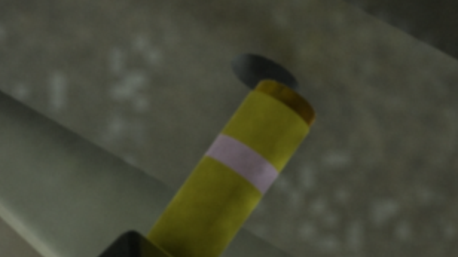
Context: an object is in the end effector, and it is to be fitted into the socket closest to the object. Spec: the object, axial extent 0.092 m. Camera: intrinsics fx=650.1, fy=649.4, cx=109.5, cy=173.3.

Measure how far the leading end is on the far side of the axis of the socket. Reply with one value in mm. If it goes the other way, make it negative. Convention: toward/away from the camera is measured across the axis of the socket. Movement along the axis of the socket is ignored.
-6.6

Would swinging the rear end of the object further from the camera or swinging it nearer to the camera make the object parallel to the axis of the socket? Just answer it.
Nearer

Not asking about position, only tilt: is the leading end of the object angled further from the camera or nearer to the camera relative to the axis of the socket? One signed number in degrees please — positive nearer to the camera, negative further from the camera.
11

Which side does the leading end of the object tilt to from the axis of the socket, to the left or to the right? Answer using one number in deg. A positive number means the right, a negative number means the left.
7

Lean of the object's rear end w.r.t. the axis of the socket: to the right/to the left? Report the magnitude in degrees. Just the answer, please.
Left, 7 deg

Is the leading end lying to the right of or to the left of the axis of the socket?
Right

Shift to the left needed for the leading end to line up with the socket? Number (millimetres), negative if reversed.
3.8
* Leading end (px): (289,97)
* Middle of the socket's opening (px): (264,77)
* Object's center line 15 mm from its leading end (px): (213,202)
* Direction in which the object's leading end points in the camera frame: [0.59, -0.81, 0.05]
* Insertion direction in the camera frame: [0.50, -0.83, 0.24]

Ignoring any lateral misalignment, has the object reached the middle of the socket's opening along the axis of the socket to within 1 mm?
No
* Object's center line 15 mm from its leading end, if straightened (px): (230,207)
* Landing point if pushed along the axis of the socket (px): (305,67)
